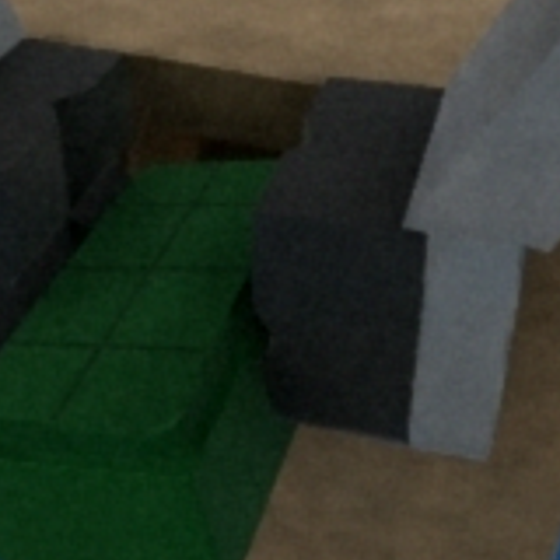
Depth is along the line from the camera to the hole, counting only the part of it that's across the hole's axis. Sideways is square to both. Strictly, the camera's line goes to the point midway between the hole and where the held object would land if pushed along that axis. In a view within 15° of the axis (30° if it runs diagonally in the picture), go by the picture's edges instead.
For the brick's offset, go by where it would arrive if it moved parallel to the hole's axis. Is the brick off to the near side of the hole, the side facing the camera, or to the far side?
near
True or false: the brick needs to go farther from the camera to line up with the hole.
True
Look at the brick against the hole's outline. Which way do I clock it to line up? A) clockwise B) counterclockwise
A
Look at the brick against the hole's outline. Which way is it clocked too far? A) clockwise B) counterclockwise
B
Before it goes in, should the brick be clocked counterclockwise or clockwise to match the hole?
clockwise
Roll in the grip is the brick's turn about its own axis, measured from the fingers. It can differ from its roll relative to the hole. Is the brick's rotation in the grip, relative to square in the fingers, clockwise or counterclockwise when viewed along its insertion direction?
Counterclockwise
